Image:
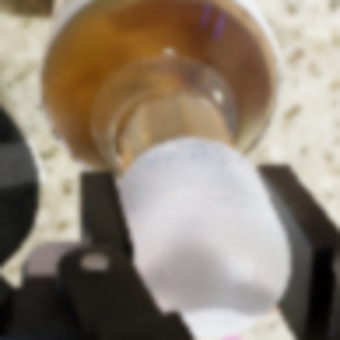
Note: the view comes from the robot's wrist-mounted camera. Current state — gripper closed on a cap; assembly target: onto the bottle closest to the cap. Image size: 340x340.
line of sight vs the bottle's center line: 29°
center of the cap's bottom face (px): (188, 207)
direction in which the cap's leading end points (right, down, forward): [0.04, -0.37, 0.93]
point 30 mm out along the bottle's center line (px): (199, 270)
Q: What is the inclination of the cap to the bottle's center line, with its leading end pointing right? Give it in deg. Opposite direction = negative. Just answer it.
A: -2
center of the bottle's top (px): (184, 188)
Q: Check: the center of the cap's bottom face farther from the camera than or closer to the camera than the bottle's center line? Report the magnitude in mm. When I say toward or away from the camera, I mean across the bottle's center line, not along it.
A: farther, 0.4 mm
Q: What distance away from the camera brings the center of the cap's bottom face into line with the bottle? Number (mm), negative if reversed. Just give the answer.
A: -0.4
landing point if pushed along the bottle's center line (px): (185, 189)
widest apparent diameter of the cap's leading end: 151 px
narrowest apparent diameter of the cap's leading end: 134 px
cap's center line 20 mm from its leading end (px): (201, 259)
